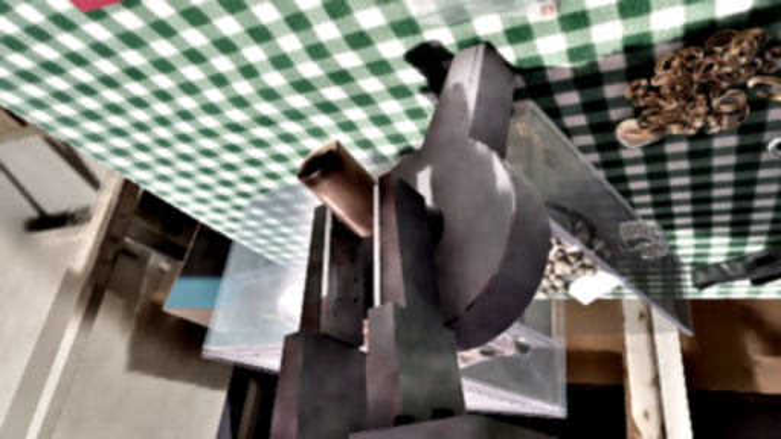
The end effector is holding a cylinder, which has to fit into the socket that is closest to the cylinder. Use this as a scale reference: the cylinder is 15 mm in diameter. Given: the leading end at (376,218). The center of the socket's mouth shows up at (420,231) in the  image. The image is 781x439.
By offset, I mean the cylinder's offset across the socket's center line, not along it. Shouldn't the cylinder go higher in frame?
Yes

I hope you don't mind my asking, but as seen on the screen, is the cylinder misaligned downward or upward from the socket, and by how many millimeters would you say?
Downward, 2.9 mm

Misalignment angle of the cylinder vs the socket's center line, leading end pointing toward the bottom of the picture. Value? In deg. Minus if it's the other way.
14

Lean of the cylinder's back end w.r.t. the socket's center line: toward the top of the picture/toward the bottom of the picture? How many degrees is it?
Up, 14 degrees

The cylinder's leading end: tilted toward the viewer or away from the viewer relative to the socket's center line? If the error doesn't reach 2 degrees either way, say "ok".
Toward

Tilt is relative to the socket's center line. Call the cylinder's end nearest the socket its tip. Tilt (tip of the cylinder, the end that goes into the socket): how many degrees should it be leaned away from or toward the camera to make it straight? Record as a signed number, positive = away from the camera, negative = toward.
7°

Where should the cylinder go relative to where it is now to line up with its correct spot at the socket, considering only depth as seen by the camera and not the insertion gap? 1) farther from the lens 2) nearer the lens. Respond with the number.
2
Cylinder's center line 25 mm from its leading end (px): (318,160)
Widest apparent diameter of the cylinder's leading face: 51 px
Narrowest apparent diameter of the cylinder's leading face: 25 px
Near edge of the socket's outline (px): (439,241)
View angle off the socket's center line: 47 degrees
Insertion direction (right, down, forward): [0.68, 0.38, 0.63]
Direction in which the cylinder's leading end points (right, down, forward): [0.60, 0.62, 0.51]
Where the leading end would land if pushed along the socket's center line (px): (403,233)
